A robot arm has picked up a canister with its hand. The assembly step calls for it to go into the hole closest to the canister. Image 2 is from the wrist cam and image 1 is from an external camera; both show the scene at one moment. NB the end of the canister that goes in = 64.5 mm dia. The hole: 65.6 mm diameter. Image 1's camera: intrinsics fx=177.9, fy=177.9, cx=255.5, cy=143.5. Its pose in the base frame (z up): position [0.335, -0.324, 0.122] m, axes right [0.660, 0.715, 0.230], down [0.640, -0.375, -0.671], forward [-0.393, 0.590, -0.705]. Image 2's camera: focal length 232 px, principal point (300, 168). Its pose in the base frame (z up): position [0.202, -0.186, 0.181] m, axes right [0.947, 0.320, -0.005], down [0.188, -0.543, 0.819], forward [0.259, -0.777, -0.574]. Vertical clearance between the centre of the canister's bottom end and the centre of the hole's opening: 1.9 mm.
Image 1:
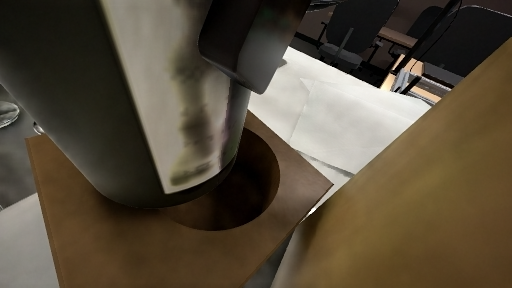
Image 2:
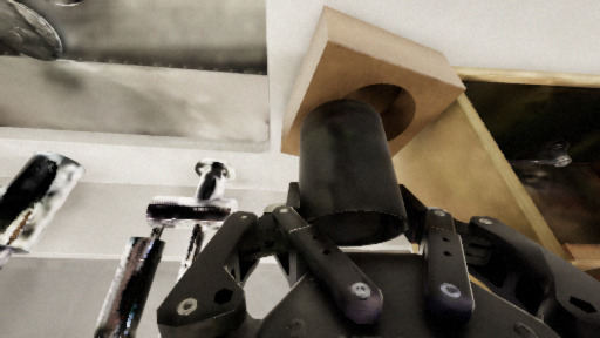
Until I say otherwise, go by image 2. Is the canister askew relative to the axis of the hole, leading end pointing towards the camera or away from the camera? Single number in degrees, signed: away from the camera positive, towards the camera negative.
-1
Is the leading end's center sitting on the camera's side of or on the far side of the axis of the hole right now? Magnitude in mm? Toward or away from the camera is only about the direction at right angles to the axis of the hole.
far side, 0.5 mm
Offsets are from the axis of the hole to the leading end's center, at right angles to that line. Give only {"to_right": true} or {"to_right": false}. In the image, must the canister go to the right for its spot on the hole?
{"to_right": true}
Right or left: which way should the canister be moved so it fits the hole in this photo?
right
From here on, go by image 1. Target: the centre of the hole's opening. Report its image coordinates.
(219, 163)
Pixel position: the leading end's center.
(172, 147)
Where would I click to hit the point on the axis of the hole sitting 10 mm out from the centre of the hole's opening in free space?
(221, 150)
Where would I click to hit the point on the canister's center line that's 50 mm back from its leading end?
(152, 37)
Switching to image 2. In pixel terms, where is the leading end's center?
(339, 129)
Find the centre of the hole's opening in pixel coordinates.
(370, 120)
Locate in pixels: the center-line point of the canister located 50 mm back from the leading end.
(345, 183)
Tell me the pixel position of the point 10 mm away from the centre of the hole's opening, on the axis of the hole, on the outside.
(372, 129)
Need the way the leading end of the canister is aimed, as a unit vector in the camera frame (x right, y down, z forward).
[0.01, -0.83, 0.56]
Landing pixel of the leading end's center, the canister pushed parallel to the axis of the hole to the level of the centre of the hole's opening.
(339, 127)
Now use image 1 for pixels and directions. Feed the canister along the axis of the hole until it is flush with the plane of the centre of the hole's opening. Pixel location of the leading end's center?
(172, 150)
